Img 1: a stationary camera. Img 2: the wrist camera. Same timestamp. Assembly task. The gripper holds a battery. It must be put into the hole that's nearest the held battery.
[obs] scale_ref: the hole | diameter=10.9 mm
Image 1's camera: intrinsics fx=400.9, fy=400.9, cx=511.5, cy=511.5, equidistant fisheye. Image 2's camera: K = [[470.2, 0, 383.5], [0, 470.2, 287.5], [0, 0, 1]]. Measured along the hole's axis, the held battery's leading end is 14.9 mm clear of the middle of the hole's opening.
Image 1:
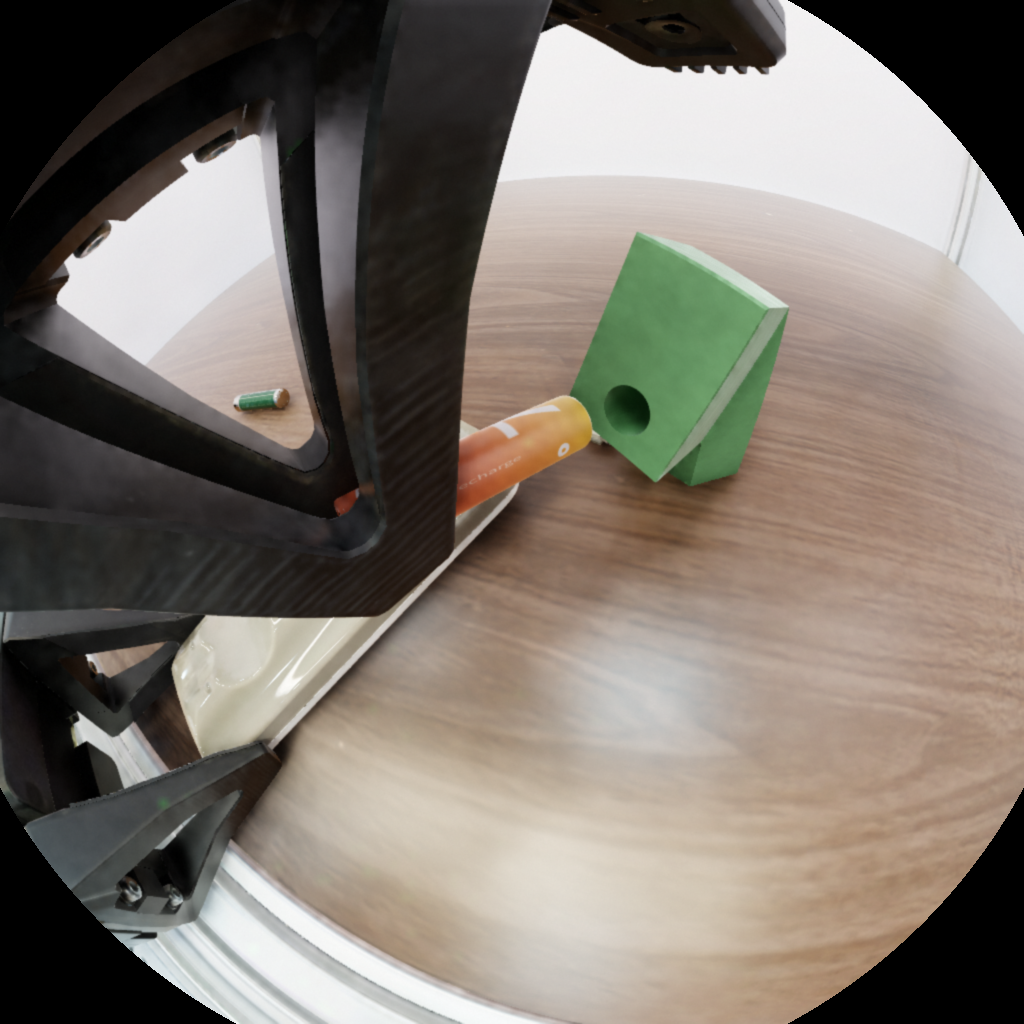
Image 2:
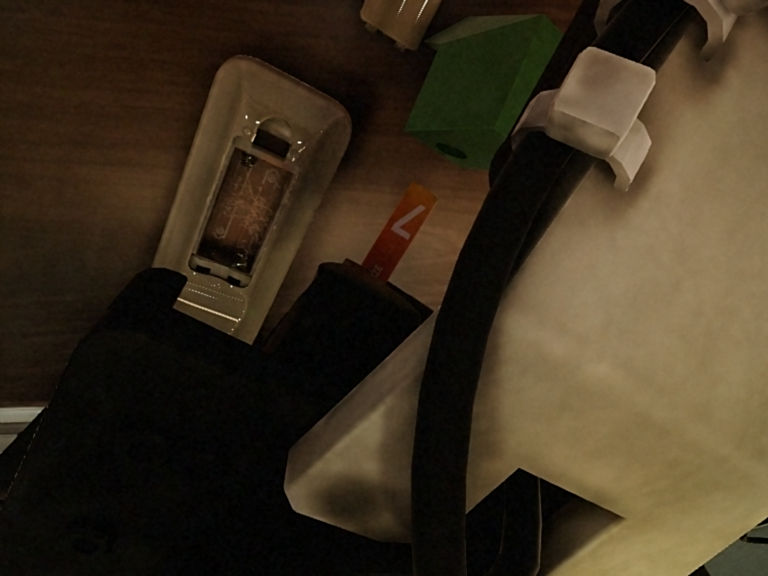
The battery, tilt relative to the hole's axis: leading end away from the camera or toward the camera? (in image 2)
Toward
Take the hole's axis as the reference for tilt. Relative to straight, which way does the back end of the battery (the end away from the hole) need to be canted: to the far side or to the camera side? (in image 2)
Camera side
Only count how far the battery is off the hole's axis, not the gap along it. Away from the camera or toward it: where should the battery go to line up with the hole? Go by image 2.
Away from it
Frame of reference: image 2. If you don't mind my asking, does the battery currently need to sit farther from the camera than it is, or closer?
farther
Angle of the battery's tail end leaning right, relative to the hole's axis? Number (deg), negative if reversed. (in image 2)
-8.6
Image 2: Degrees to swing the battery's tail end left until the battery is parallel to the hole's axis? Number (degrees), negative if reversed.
-8.6
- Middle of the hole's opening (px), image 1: (626, 410)
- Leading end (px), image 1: (572, 421)
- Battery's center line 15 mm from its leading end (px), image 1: (507, 452)
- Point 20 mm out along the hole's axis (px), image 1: (568, 441)
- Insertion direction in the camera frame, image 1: [0.69, -0.44, 0.57]
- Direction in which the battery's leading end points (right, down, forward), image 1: [0.78, -0.45, 0.43]
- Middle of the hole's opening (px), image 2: (451, 151)
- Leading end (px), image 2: (425, 190)
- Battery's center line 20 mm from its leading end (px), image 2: (392, 243)
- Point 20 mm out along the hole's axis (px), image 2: (426, 208)
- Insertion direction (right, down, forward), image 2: [0.40, -0.92, -0.06]
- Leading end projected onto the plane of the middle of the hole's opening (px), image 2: (444, 146)
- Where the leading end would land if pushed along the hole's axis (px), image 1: (615, 401)
